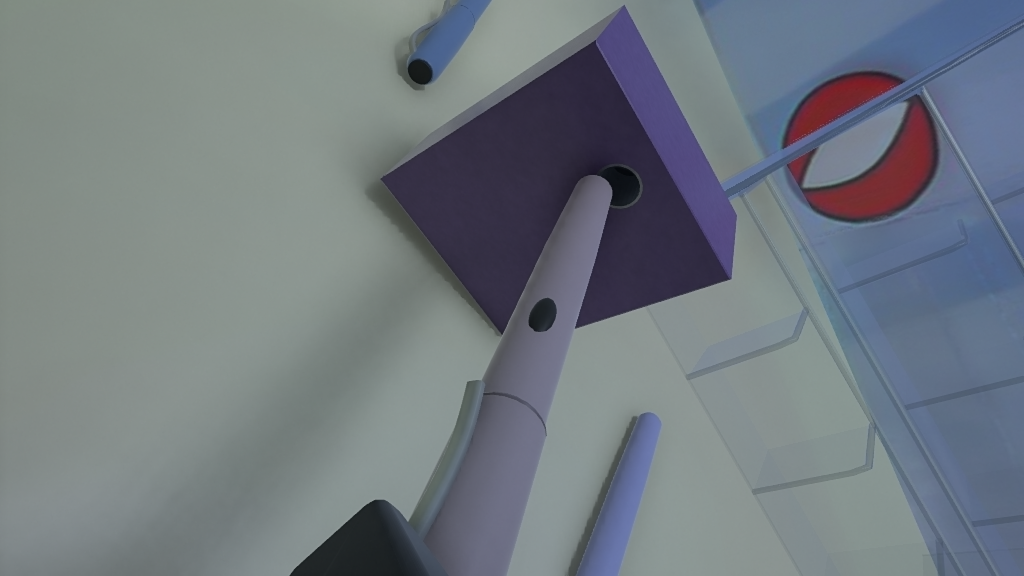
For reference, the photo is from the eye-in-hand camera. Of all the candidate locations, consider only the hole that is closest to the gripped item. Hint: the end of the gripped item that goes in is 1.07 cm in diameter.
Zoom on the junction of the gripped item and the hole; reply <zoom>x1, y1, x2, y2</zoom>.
<zoom>540, 160, 680, 300</zoom>
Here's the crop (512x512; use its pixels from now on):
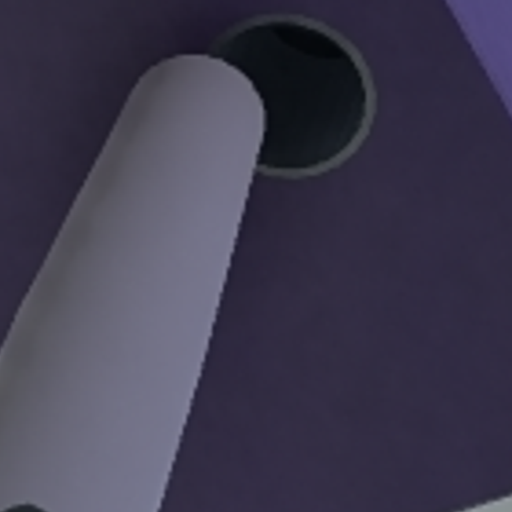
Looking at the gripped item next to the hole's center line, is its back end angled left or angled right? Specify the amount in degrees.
right, 2 degrees
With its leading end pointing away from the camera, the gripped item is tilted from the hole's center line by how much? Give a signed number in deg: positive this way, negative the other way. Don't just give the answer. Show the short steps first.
If it were straight, the gripped item would be seen about 30° from end-on
It's seen about 26° from end-on
Its back end leans 30 - 26 = 4° towards the camera, so its leading end points away from the camera
Final answer: 4
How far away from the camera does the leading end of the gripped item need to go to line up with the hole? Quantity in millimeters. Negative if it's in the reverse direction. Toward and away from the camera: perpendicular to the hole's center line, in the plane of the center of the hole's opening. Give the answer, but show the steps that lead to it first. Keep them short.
Leading end at (199, 107), hole at (283, 97)
Gap along the axis ≈ 2.9 mm
Pushed straight in, it lands at (208, 89)
Its miss has a component of 22.1 px away from the camera
Scale that way ≈ 12.16 px/mm
Offset = 22.1 / 12.16 = 1.8 mm
Final answer: -1.8
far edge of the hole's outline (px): (253, 162)
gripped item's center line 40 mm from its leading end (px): (88, 397)
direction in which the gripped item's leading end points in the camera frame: [0.27, -0.56, 0.79]
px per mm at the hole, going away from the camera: 12.3
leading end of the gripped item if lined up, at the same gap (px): (276, 116)
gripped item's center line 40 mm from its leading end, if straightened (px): (49, 418)
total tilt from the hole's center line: 4 degrees
